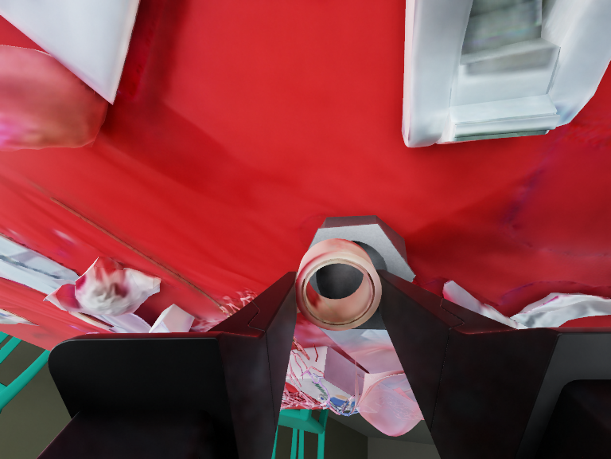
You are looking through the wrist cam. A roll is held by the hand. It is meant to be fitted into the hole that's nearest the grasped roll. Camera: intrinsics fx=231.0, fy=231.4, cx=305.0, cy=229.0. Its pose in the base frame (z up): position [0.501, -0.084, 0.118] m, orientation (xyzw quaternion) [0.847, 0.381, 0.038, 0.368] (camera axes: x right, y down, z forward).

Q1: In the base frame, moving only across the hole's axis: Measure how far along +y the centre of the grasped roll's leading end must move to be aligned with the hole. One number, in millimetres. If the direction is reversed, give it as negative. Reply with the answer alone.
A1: 4.4

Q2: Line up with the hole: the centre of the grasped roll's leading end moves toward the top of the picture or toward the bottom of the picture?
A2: down

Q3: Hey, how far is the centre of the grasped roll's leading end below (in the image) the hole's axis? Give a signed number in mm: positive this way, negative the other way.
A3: -2.8

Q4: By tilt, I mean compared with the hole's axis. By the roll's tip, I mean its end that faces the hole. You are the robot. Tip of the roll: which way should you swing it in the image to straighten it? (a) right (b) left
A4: a

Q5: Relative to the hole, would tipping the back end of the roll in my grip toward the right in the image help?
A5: No

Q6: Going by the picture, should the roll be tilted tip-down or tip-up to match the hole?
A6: tip-down

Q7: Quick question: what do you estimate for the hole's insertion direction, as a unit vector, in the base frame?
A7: [0.51, -0.42, -0.75]

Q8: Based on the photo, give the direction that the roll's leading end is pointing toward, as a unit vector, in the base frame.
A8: [0.21, -0.40, -0.89]
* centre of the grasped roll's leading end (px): (335, 273)
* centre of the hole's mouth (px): (351, 277)
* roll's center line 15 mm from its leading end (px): (337, 289)
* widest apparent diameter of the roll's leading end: 74 px
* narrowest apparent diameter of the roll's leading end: 68 px
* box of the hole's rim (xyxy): [315, 240, 389, 313]
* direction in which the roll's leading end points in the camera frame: [0.07, -0.27, 0.96]
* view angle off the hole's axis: 11 degrees
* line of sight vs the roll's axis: 27 degrees

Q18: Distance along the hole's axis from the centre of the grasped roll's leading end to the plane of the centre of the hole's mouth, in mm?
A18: Unclear when looking along the axis: about 5 to 18 mm. A side view would help.
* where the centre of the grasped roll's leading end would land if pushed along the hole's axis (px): (337, 271)
